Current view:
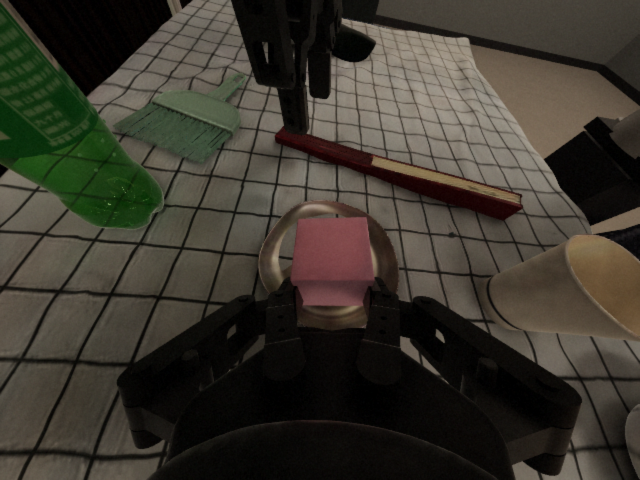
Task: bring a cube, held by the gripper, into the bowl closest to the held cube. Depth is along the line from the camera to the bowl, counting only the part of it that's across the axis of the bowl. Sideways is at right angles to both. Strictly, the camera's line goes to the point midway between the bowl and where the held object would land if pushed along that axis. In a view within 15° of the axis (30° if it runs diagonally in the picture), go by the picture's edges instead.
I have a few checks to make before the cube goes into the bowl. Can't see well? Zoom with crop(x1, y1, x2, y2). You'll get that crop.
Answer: crop(170, 150, 500, 480)
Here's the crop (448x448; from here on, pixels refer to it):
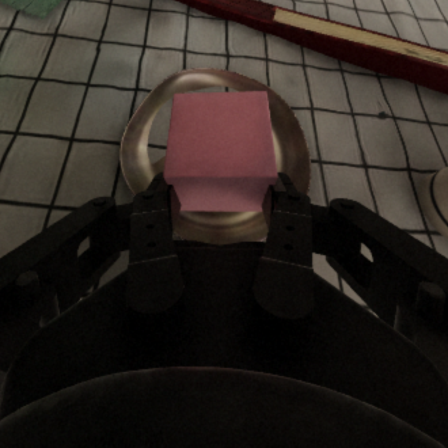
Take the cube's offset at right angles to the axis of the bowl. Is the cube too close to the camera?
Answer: Yes.
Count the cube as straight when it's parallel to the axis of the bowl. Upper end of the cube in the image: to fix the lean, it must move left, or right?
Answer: right
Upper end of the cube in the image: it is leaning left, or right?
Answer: left
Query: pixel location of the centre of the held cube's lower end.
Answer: (220, 172)
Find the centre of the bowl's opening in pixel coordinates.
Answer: (217, 143)
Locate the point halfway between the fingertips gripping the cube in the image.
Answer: (220, 183)
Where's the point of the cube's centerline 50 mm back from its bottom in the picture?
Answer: (219, 128)
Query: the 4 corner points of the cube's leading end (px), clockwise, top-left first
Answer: (184, 139), (257, 138), (264, 212), (178, 211)
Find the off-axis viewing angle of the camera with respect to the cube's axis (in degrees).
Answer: 25 deg
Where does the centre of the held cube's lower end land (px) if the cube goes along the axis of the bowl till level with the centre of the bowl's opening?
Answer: (216, 178)
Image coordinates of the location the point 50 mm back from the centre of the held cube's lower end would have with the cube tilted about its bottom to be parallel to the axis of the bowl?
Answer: (240, 141)
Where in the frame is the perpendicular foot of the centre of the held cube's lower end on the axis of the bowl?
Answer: (221, 135)
